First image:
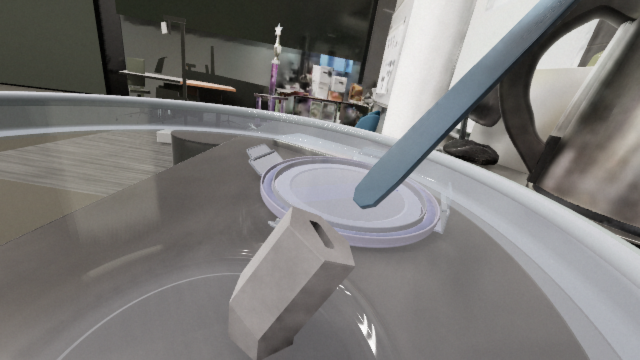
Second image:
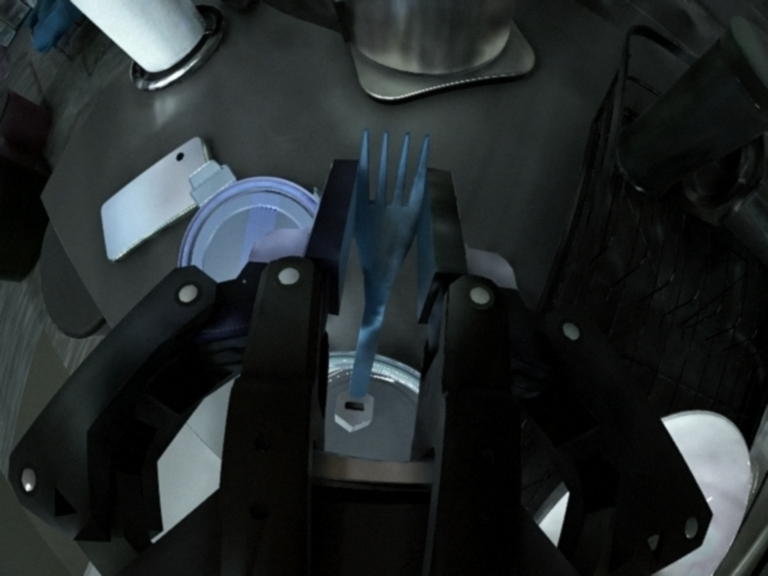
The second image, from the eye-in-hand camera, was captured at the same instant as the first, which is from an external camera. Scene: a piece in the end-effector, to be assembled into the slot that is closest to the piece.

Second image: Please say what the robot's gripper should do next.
Tilt the piece's back end 10° toward the bottom of the picture, pivoting on its leading end. Twist it 3° clockwise, as seen from its back end. Move the piece 1 mm to the left and 4 mm toward the bottom of the picture. Then slide it straight in.
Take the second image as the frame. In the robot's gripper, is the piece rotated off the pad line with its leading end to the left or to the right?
Left
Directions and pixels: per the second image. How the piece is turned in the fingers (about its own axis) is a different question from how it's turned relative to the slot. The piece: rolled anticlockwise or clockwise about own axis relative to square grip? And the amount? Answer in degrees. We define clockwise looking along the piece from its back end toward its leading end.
2° anticlockwise
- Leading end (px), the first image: (357, 204)
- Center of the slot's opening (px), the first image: (322, 234)
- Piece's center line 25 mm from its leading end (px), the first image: (414, 147)
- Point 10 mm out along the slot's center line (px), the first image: (341, 210)
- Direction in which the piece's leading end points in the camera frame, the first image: [-0.69, 0.72, 0.09]
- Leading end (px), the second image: (357, 396)
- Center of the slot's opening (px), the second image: (354, 406)
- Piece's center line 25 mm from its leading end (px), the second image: (359, 379)
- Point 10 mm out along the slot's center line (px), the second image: (355, 403)
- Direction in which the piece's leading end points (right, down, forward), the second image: [-0.12, 0.63, 0.77]
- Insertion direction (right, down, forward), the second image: [-0.12, 0.49, 0.86]
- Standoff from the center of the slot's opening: 14 mm
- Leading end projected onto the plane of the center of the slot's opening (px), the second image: (356, 400)
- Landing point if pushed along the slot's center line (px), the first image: (330, 237)
